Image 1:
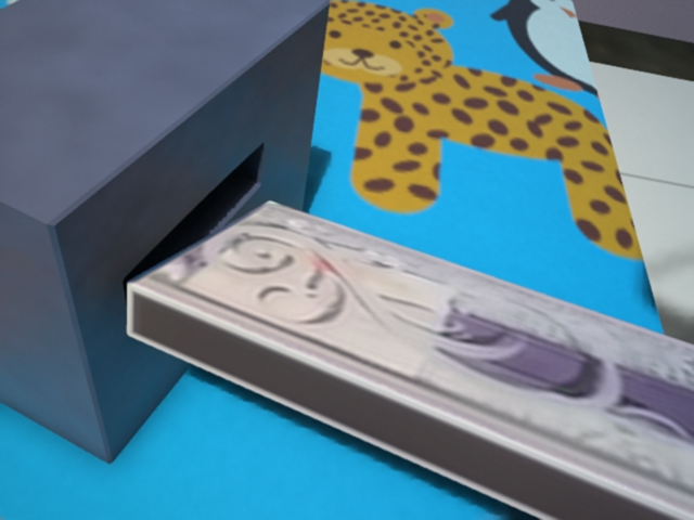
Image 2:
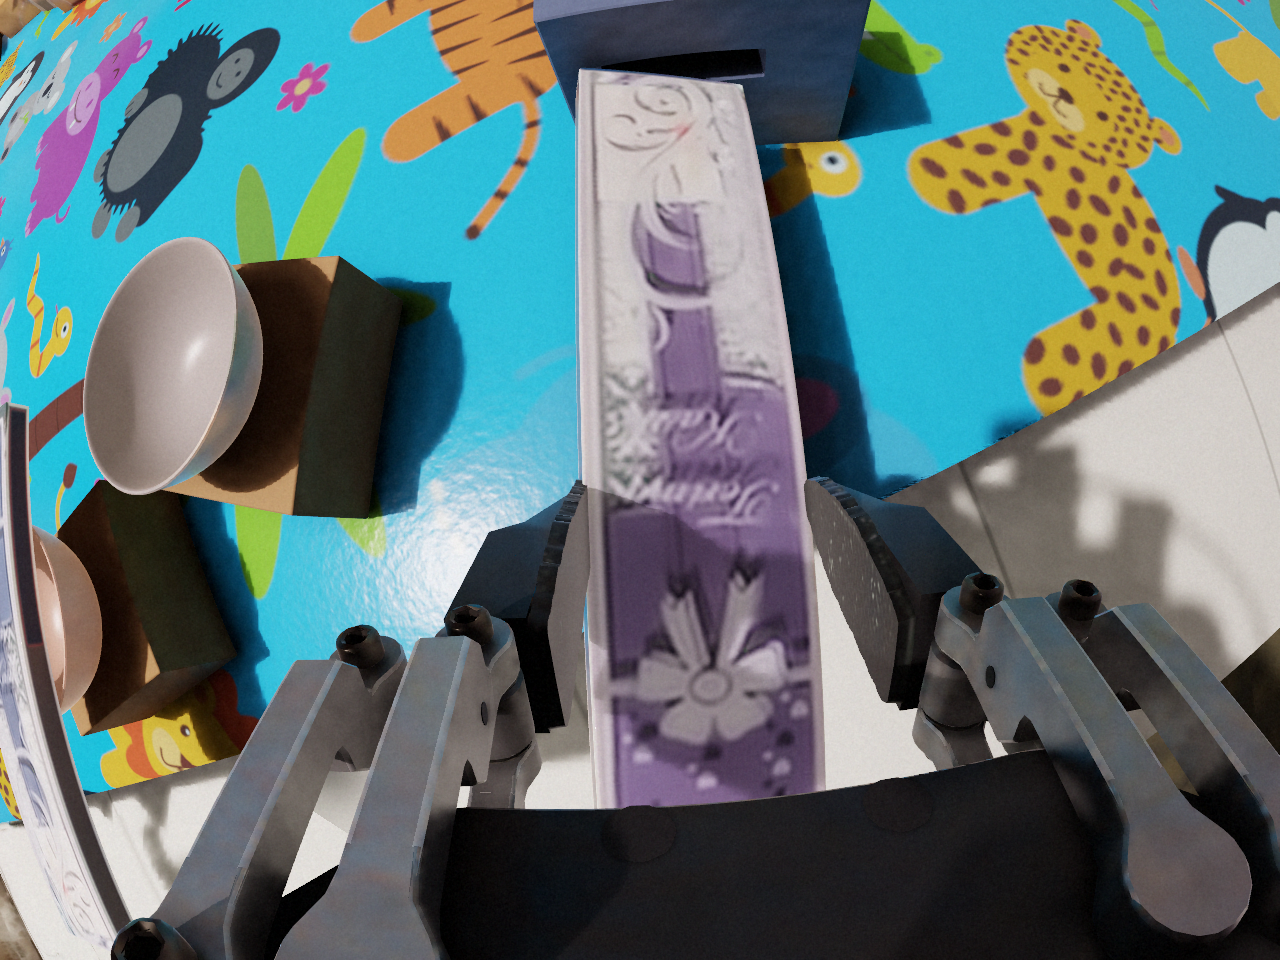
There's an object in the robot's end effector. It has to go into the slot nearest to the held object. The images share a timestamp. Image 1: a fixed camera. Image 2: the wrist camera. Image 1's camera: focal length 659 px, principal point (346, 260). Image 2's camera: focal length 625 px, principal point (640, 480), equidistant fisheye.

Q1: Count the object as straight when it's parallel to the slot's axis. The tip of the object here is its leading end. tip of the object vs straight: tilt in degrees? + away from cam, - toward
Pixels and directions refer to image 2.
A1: +8°
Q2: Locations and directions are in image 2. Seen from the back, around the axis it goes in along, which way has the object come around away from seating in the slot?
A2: Clockwise
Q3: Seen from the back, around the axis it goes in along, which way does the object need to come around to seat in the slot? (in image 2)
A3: Counterclockwise
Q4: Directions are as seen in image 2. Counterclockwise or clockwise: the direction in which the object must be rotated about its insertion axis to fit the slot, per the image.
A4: counterclockwise
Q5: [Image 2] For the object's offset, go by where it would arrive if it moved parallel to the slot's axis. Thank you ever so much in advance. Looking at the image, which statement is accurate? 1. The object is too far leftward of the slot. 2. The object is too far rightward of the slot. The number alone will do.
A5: 1
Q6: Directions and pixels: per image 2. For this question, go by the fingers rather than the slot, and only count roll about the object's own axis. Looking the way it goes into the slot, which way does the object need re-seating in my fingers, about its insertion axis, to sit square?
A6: Counterclockwise
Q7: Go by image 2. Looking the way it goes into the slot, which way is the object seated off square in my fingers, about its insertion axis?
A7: Clockwise
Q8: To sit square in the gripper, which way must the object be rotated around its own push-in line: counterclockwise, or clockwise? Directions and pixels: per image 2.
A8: It must be rotated counterclockwise, by 13 degrees.
